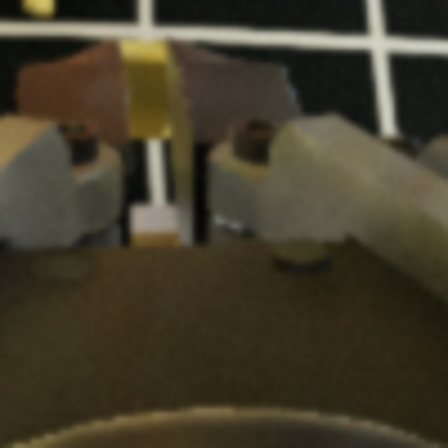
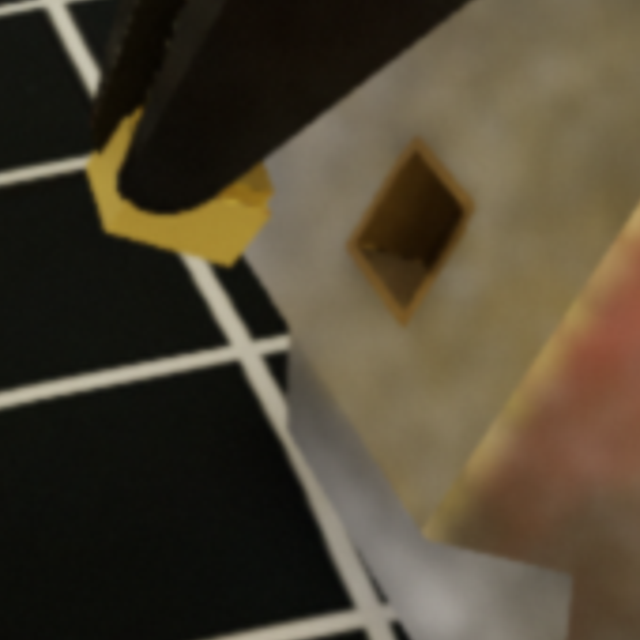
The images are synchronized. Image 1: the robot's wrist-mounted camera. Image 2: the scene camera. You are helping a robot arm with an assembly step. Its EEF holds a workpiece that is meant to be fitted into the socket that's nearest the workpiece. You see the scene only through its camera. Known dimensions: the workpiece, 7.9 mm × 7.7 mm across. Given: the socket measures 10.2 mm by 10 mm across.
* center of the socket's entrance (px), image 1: (148, 249)
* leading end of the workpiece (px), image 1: (140, 131)
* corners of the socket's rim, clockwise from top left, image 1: (107, 235), (178, 234), (190, 265), (117, 266)
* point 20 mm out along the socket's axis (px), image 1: (152, 108)
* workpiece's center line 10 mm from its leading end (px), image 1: (142, 61)
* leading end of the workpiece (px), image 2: (243, 200)
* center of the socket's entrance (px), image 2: (409, 228)
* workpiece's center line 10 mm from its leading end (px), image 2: (136, 169)
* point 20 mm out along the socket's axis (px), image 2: (203, 170)
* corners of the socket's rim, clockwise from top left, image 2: (413, 146), (467, 212), (404, 312), (354, 244)
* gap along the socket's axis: 16 mm
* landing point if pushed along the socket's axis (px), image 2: (411, 248)
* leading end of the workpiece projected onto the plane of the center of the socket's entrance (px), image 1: (136, 247)
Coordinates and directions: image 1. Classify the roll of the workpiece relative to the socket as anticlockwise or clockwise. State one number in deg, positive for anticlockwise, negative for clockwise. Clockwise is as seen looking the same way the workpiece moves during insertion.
-11
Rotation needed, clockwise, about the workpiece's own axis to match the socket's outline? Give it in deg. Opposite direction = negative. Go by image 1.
-11
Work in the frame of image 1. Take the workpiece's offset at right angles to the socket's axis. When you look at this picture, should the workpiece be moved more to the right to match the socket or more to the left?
right
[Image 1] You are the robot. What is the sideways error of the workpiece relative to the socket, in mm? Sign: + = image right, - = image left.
-2 mm
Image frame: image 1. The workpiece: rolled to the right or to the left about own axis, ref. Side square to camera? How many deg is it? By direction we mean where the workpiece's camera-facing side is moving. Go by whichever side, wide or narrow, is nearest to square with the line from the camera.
Can't tell exactly from this view: somewhere between 20° left and 17° right. A closer look or another angle would help.
